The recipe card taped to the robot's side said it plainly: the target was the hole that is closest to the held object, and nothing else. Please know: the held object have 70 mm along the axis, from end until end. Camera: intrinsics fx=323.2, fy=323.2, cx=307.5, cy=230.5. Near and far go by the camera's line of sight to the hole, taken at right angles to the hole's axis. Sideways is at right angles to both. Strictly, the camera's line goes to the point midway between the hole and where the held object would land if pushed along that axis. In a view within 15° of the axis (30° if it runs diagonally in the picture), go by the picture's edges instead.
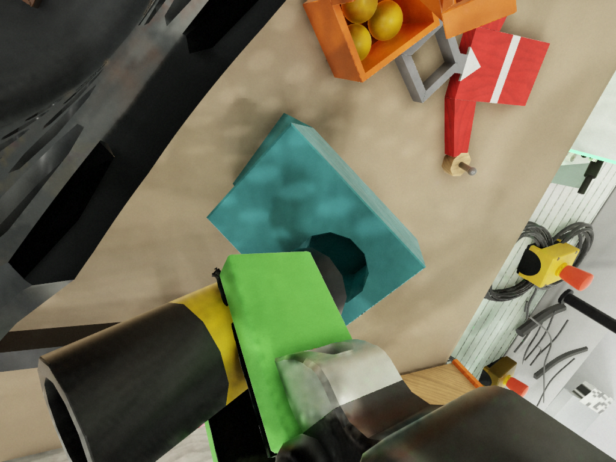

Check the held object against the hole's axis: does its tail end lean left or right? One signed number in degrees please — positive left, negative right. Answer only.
+22
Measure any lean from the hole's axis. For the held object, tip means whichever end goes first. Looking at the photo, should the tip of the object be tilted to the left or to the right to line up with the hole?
To the left.
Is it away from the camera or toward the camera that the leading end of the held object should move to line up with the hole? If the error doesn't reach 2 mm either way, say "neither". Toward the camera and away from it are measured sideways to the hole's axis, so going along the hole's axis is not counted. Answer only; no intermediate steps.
Toward
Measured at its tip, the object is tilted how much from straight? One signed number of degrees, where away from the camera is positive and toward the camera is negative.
-12°
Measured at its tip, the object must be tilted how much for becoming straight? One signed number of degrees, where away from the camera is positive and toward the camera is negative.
+12°
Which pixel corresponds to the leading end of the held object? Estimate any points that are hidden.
(312, 285)
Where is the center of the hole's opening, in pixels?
(329, 269)
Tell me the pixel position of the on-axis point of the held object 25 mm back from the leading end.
(258, 317)
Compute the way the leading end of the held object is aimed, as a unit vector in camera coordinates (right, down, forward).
[0.61, -0.23, 0.76]
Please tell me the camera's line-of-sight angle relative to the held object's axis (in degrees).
44°
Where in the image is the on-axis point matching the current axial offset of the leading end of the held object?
(324, 279)
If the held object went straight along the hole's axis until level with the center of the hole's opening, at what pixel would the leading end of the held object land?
(318, 275)
